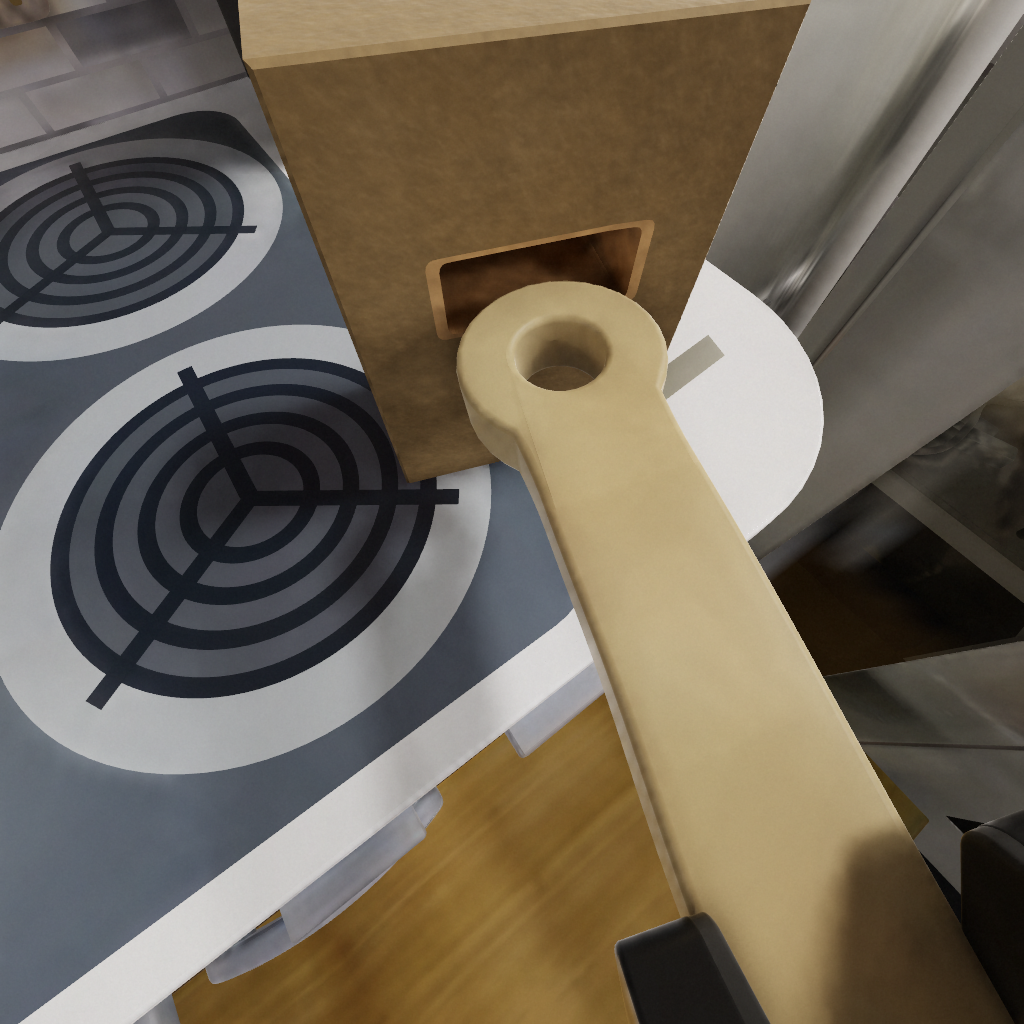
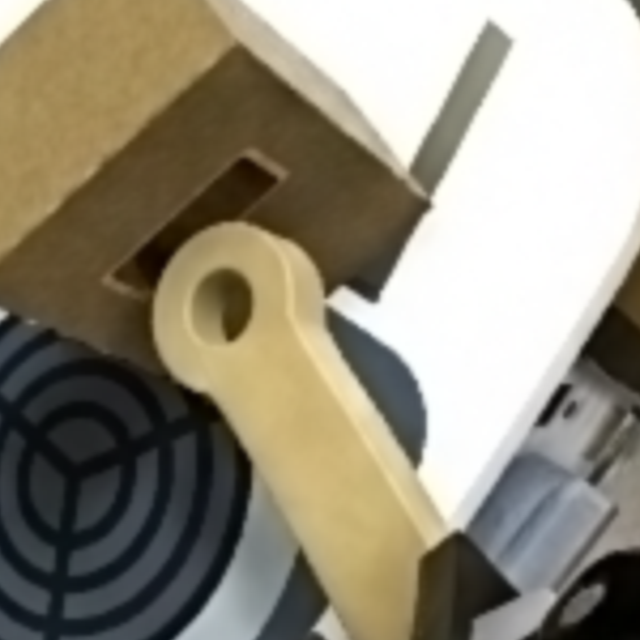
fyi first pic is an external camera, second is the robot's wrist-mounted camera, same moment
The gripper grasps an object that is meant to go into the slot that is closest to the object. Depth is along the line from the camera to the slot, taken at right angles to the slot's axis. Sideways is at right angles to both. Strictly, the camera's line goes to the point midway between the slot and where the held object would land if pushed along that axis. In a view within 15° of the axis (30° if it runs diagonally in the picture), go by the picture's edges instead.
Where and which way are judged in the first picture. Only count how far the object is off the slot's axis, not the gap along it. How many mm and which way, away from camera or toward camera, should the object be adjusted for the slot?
2 mm toward the camera.

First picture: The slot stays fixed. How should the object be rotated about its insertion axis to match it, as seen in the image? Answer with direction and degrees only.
clockwise 6 degrees

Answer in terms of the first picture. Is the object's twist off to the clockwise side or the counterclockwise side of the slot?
counterclockwise

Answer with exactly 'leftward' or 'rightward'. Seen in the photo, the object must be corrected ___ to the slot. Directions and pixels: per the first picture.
rightward

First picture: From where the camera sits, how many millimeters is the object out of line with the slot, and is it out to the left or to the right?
4 mm, to the left
